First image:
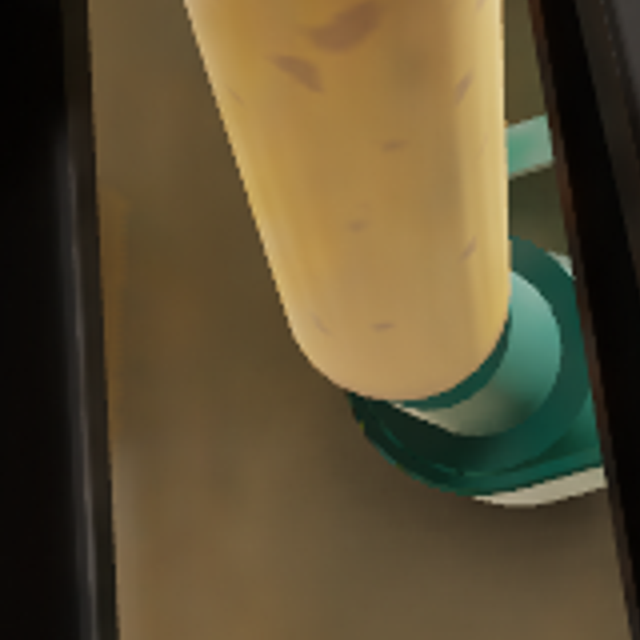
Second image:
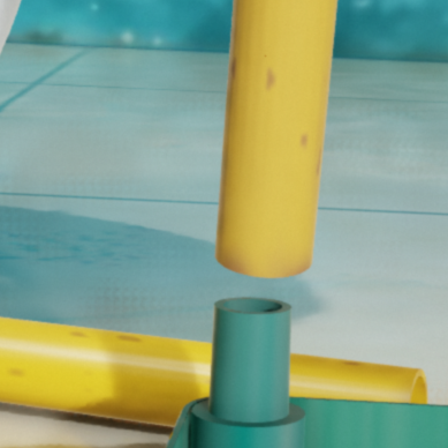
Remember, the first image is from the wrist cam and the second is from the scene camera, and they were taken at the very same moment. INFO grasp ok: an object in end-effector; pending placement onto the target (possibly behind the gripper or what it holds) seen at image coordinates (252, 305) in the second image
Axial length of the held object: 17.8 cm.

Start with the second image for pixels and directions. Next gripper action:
Swing the object's back end 2.3 deg to the left and 12.5 deg away from the viewer, pivoting on its leading end. Move the object 1.8 mm to the left. Then push it straight on.
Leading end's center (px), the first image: x=396, y=289
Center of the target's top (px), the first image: x=425, y=323
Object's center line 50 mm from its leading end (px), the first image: x=367, y=123
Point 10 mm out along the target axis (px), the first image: x=399, y=309
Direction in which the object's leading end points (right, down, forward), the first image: [0.14, 0.37, 0.92]
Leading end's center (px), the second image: x=263, y=257
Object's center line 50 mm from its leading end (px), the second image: x=284, y=14
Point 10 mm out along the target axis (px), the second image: x=254, y=256
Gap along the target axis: 9.9 mm
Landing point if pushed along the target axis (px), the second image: x=261, y=306
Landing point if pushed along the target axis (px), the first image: x=422, y=303
